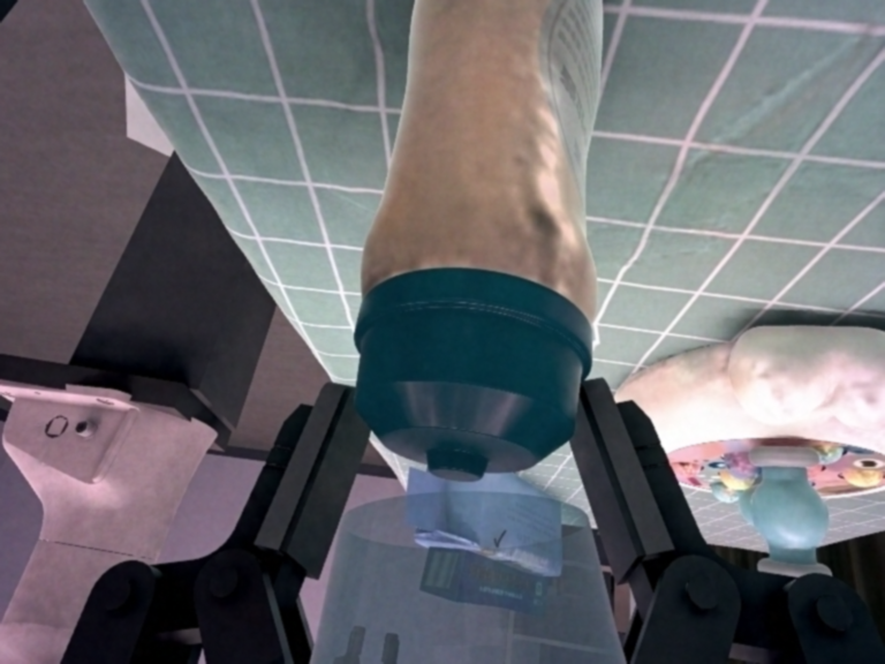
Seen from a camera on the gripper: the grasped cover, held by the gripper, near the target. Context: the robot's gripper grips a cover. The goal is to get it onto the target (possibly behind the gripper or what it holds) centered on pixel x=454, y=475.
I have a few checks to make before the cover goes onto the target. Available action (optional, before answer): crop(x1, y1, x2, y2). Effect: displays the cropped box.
crop(290, 320, 630, 660)
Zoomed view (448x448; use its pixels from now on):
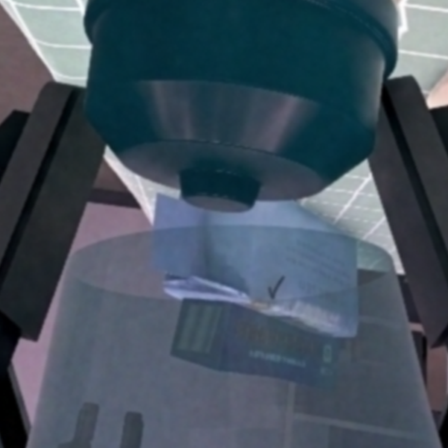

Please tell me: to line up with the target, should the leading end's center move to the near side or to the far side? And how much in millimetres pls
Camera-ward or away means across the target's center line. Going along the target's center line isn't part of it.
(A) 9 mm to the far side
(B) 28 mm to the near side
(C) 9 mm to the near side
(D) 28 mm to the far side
C

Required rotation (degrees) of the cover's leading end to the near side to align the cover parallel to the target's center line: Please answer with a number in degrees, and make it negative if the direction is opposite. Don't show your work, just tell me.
+5

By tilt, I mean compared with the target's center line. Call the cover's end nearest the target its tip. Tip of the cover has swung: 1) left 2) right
1

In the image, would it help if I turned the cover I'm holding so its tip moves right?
Yes
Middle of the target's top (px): (215, 204)
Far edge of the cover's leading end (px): (224, 301)
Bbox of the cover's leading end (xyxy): [65, 224, 394, 301]
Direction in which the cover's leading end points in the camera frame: [0.00, -0.85, 0.52]
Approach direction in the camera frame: [0.15, -0.88, 0.45]
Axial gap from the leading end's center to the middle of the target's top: 7 mm
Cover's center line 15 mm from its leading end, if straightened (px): (214, 382)
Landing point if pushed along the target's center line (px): (234, 221)
